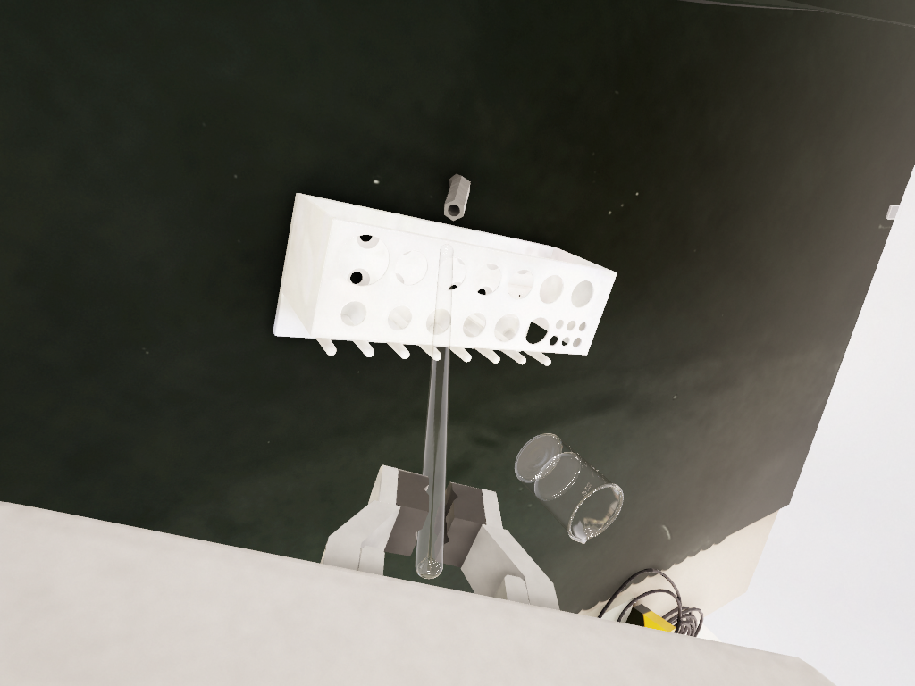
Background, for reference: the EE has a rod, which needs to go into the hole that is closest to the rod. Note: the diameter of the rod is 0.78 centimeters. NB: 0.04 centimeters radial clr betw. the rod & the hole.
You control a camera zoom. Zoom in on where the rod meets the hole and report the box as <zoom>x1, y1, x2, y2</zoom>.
<zoom>400, 140, 530, 270</zoom>
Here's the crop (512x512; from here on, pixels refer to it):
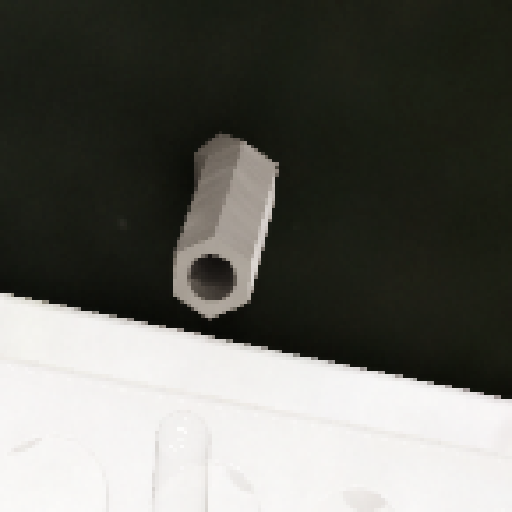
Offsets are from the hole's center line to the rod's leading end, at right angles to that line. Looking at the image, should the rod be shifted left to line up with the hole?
Yes
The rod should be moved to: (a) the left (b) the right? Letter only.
a
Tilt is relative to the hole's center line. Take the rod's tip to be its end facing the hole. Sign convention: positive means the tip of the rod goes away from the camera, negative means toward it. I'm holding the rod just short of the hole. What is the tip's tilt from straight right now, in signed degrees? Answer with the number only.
2
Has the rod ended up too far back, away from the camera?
No
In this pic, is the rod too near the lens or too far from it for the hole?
Too near
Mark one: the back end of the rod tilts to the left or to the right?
right
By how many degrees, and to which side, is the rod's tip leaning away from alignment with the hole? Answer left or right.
5 degrees, left
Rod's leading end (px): (183, 427)
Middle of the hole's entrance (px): (211, 278)
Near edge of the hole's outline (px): (218, 255)
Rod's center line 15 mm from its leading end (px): (181, 474)
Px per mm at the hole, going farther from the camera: 5.4
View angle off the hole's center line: 23 degrees
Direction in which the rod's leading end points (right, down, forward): [0.01, -0.58, 0.81]
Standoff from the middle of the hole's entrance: 71 mm
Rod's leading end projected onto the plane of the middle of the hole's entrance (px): (235, 244)
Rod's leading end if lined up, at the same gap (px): (156, 464)
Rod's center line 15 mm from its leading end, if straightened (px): (170, 476)
